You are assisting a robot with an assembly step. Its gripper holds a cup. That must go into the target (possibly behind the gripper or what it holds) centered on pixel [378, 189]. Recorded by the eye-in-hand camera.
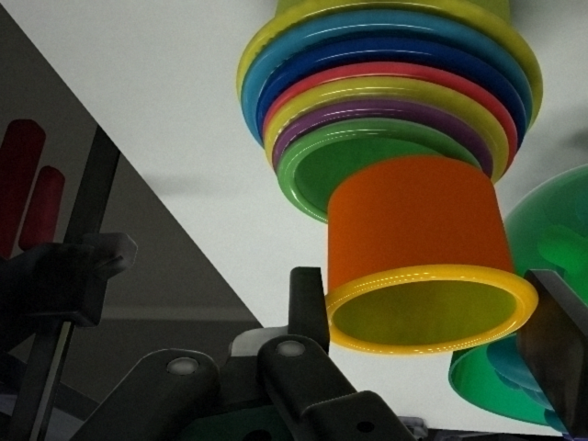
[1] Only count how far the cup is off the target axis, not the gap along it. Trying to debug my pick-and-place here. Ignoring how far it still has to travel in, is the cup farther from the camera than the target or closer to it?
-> Closer
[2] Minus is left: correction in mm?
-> -8.2 mm
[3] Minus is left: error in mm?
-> 8.2 mm
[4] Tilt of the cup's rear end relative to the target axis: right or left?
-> Right
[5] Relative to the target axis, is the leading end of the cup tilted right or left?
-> Left
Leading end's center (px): [409, 196]
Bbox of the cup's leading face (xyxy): [331, 150, 489, 233]
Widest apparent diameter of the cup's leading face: 158 px
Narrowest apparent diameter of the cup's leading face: 81 px
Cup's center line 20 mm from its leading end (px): [417, 266]
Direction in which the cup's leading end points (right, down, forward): [-0.02, -0.87, 0.50]
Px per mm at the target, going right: 3.8
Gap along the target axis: 0.0052 m
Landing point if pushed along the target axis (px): [410, 178]
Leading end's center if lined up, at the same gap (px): [376, 206]
